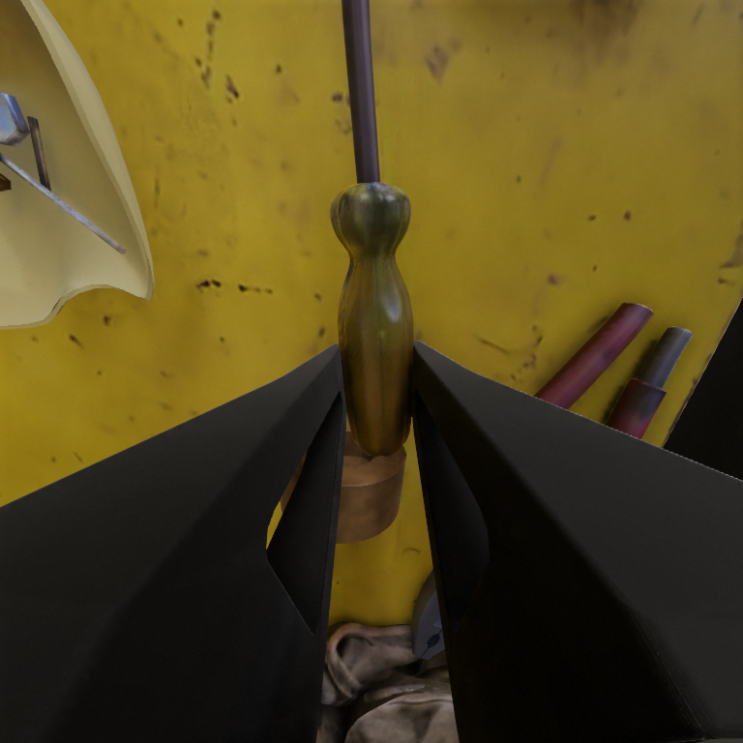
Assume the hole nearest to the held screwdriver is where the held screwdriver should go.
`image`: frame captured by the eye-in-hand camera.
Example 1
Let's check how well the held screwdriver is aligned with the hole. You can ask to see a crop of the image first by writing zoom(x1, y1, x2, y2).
zoom(170, 310, 480, 620)
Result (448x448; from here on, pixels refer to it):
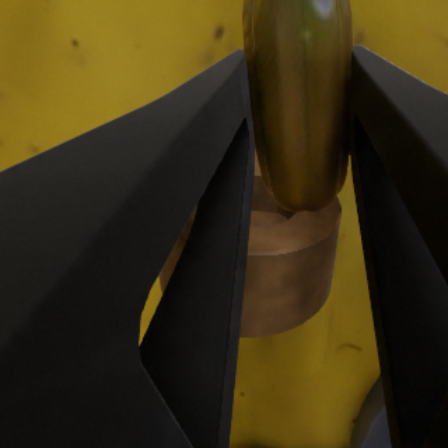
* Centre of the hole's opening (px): [252, 196]
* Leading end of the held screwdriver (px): [306, 196]
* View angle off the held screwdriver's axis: 50°
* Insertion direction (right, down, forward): [-0.09, 0.96, 0.28]
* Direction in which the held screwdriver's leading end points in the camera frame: [0.07, 0.90, 0.44]
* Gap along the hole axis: 0.23 cm
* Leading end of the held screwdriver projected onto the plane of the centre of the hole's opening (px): [305, 205]
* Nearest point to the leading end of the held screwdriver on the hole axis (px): [253, 187]

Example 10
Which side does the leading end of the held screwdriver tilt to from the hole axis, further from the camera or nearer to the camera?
Further

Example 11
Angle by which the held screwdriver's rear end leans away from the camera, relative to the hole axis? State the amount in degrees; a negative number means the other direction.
-10

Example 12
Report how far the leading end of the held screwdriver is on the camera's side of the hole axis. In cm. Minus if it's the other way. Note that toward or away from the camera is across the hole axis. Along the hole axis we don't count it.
0.19

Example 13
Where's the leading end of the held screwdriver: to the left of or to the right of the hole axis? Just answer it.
Right

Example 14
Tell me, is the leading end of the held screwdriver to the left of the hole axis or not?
No

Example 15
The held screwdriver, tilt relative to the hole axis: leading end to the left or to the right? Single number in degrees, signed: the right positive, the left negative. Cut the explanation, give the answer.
9

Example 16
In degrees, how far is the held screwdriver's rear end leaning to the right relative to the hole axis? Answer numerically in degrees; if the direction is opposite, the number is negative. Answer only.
-9

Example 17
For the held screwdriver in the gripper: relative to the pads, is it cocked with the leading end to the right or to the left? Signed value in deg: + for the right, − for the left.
1
